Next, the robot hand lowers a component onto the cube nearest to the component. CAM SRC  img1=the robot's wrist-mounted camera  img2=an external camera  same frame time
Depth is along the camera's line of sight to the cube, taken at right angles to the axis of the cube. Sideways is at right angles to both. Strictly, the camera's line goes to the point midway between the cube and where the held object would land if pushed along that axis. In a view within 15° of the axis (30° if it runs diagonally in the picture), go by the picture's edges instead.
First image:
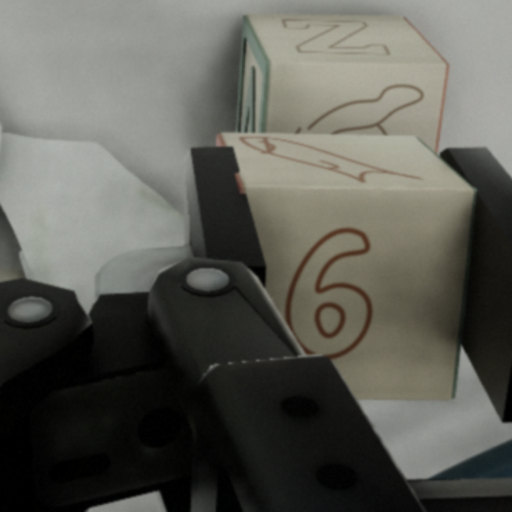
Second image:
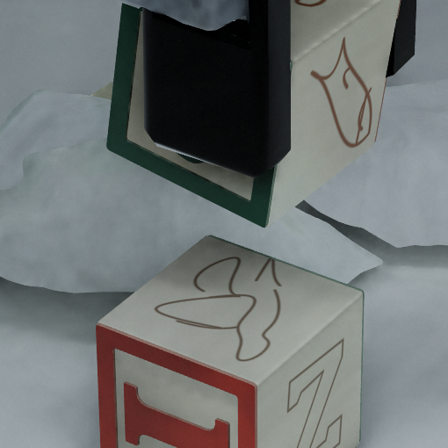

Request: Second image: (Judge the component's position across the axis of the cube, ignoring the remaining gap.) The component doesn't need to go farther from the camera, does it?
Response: No, it doesn't.

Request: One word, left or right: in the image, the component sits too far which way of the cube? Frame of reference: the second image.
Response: right

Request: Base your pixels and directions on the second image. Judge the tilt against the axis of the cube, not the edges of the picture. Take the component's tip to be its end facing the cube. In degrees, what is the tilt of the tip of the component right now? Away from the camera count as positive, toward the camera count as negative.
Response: +4°

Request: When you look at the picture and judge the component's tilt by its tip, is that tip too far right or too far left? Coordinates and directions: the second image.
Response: The tip is too far left.
